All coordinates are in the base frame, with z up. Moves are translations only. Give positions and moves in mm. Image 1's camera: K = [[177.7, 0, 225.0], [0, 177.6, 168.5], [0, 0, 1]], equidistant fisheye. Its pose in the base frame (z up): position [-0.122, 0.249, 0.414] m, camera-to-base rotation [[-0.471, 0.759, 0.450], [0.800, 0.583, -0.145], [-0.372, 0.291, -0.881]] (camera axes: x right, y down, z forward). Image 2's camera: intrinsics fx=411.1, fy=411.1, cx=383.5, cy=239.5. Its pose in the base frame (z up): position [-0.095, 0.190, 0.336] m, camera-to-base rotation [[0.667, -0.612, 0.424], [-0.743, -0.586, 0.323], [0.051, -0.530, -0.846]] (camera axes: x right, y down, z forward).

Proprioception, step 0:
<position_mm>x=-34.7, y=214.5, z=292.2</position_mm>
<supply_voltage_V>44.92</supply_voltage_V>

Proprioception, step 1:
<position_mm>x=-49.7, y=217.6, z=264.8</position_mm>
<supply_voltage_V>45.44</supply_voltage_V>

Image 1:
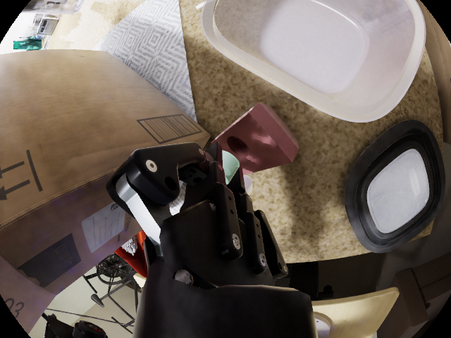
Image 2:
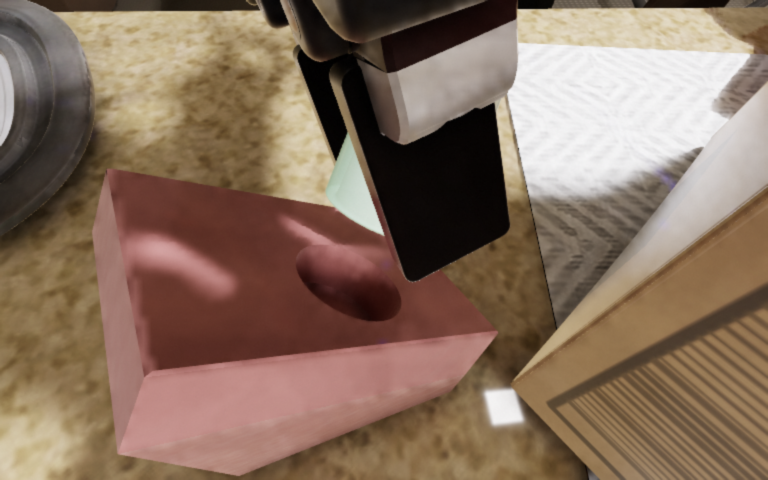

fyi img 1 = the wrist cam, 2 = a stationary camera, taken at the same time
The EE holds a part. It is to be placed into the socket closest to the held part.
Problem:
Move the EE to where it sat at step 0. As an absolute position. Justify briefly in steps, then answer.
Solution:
Now at x=-49.7, y=217.6, z=264.8
Move by x=15.0, y=-3.1, z=27.4
x: -49.7 + 15.0 = -34.7
y: 217.6 - 3.1 = 214.5
z: 264.8 + 27.4 = 292.2
=> x=-34.7, y=214.5, z=292.2
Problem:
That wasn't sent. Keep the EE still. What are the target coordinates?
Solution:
x=-49.7, y=217.6, z=264.8
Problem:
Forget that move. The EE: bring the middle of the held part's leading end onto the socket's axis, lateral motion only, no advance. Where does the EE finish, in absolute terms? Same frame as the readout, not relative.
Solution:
x=-48.6, y=216.6, z=263.9
